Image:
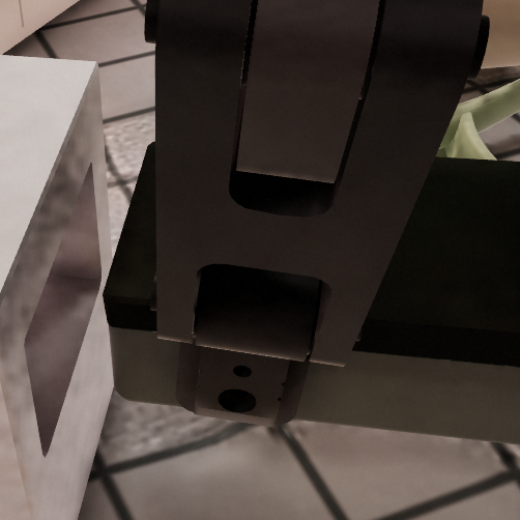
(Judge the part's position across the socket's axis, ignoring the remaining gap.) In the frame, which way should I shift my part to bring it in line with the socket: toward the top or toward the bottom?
bottom
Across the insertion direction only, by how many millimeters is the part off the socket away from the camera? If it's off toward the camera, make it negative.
+3.7 mm
